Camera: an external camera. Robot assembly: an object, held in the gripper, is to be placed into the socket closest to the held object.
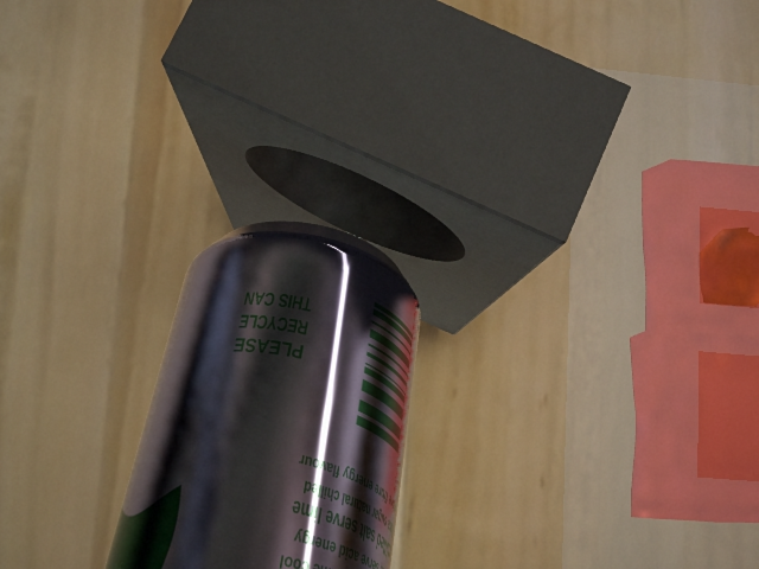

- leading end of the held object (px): x=308, y=276
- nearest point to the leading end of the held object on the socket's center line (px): x=320, y=281
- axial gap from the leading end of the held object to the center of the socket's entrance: 18.7 mm
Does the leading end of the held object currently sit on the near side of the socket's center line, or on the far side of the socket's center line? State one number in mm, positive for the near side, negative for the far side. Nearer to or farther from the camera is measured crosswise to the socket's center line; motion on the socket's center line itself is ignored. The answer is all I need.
-0.7
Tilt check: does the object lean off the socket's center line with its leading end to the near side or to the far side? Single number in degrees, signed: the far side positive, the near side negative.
22.4
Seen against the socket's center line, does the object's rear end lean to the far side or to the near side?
near side
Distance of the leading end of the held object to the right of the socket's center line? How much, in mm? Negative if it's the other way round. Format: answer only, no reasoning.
-2.8
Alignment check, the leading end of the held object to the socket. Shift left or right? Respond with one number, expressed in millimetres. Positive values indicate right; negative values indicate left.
2.8
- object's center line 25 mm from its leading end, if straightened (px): x=260, y=377
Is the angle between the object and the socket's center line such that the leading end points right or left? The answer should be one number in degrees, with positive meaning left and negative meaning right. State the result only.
12.1
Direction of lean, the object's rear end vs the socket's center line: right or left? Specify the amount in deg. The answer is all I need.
right, 12.1 deg
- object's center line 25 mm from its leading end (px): x=288, y=376
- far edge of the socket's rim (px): x=343, y=229
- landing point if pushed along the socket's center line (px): x=342, y=202
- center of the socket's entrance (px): x=354, y=207
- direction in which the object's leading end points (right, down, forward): [0.13, -0.85, 0.51]
